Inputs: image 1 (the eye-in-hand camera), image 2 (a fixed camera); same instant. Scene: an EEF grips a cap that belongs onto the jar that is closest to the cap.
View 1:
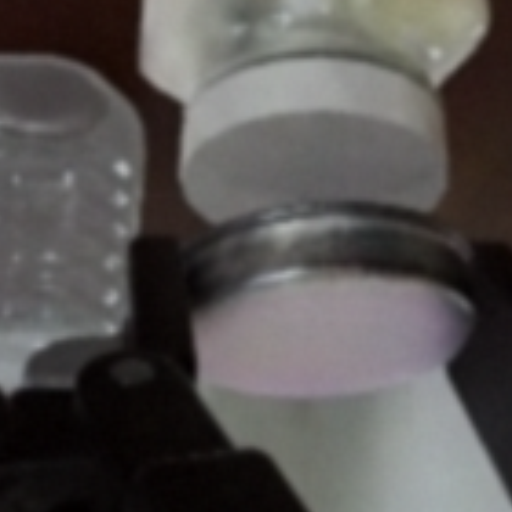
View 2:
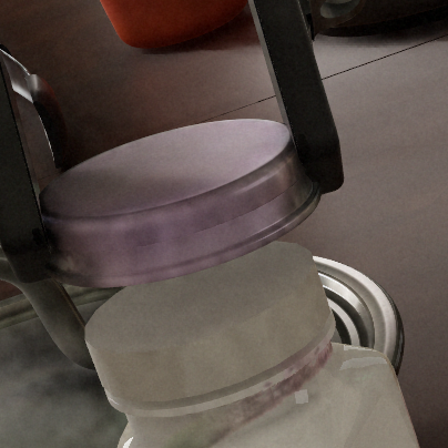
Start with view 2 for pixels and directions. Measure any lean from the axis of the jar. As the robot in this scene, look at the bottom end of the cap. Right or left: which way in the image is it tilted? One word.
left

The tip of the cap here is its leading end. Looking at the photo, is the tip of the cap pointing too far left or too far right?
It's pointing too far left.

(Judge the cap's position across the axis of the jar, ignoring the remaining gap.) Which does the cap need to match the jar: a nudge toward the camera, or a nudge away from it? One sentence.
It needs a nudge away from the camera.

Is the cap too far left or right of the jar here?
right

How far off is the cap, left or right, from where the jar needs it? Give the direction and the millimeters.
1.2 mm right
